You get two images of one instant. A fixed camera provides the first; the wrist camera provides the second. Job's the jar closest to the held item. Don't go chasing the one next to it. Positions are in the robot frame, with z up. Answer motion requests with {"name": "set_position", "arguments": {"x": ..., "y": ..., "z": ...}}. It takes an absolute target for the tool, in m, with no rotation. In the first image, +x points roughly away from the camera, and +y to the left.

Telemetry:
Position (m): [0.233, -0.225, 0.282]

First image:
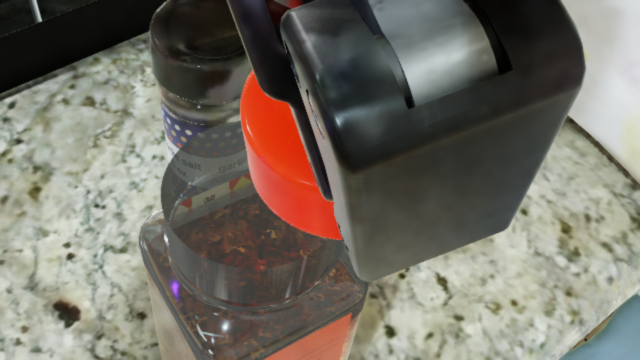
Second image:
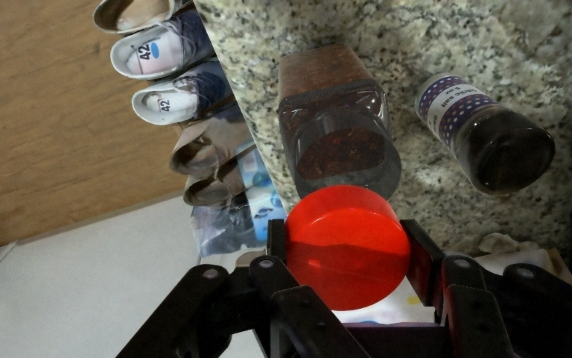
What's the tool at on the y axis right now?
-0.225 m
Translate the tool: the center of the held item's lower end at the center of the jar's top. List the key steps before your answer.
Now at [0.233, -0.225, 0.282]
Move by [-0.005, 0.026, -0.011]
x: 0.233 - 0.005 = 0.228
y: -0.225 + 0.026 = -0.199
z: 0.282 - 0.011 = 0.271
So: {"name": "set_position", "arguments": {"x": 0.228, "y": -0.199, "z": 0.271}}
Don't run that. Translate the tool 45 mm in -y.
{"name": "set_position", "arguments": {"x": 0.233, "y": -0.270, "z": 0.282}}
